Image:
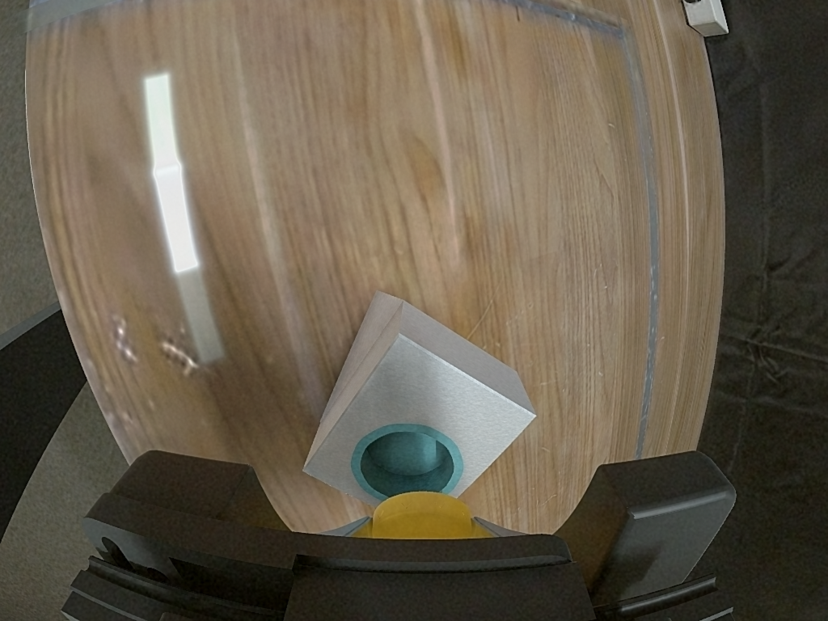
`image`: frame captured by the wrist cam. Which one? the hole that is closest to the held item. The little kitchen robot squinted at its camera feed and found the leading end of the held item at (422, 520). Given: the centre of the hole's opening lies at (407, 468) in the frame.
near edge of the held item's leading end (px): (423, 491)
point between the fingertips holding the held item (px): (419, 525)
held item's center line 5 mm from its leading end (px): (422, 530)
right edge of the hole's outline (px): (454, 469)
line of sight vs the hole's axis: 41.5°
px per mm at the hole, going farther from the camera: 1.6
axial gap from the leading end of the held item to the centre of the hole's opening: 25.2 mm
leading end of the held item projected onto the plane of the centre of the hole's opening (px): (422, 480)
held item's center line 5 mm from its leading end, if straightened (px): (422, 529)
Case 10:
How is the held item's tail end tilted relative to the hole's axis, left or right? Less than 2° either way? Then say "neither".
neither
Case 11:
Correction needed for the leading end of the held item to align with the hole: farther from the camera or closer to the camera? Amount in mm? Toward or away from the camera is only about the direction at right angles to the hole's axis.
7.3 mm closer
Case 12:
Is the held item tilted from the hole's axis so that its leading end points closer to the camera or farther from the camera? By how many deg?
6.8° closer
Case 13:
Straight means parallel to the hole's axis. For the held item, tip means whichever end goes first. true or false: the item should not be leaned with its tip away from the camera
false
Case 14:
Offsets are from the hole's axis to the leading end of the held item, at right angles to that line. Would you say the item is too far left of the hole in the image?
No
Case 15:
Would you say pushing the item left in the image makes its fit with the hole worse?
No
